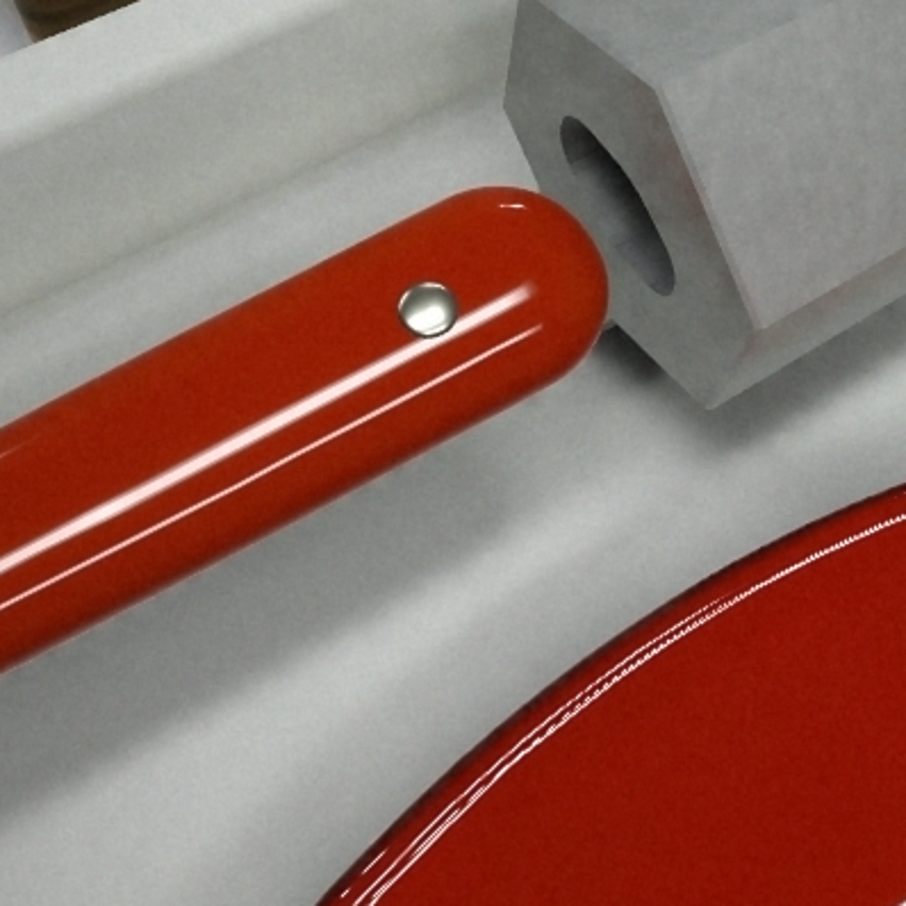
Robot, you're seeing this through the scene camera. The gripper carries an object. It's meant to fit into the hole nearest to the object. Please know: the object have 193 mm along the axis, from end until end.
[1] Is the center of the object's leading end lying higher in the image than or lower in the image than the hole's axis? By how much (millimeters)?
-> Lower, 1.9 mm

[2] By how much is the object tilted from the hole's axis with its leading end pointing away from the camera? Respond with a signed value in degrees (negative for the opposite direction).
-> 0

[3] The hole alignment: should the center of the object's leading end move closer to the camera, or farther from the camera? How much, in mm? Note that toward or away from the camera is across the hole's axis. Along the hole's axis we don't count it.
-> Farther, 10.1 mm
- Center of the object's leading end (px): (591, 243)
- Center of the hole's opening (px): (616, 206)
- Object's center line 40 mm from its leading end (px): (159, 465)
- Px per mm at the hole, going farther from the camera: 3.5
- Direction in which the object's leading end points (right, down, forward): [0.80, -0.44, 0.40]

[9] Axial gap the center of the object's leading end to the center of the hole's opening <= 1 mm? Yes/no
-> No
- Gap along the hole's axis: 7.3 mm
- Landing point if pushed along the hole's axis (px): (659, 207)
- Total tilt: 1 deg
